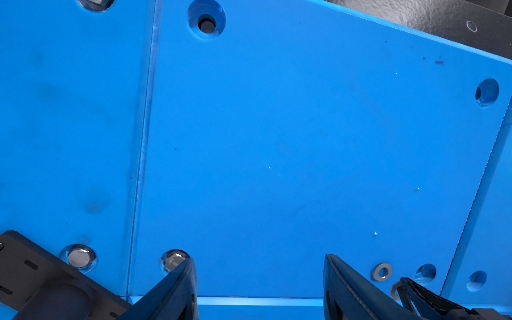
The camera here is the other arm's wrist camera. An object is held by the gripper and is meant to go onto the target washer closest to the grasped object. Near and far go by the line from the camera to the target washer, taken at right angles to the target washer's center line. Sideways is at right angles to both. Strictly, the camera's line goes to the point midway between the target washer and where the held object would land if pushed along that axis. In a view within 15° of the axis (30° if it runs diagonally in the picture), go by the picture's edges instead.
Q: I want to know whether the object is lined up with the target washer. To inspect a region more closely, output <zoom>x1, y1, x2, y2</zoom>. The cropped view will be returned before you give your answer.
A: <zoom>340, 220, 440, 320</zoom>
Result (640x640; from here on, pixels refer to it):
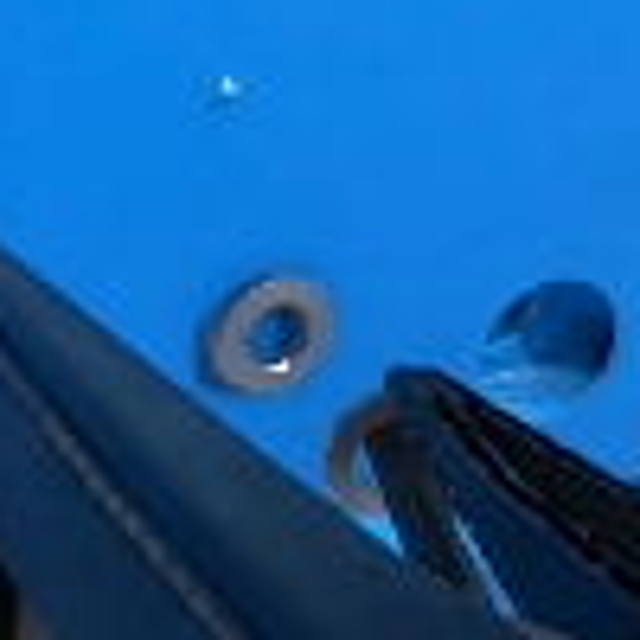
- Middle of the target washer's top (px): [278, 336]
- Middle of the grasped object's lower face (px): [383, 447]
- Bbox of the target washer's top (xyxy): [221, 281, 334, 391]
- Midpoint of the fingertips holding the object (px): [397, 406]
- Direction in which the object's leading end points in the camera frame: [-0.12, -0.17, 0.98]
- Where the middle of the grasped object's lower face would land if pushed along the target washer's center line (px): [276, 344]
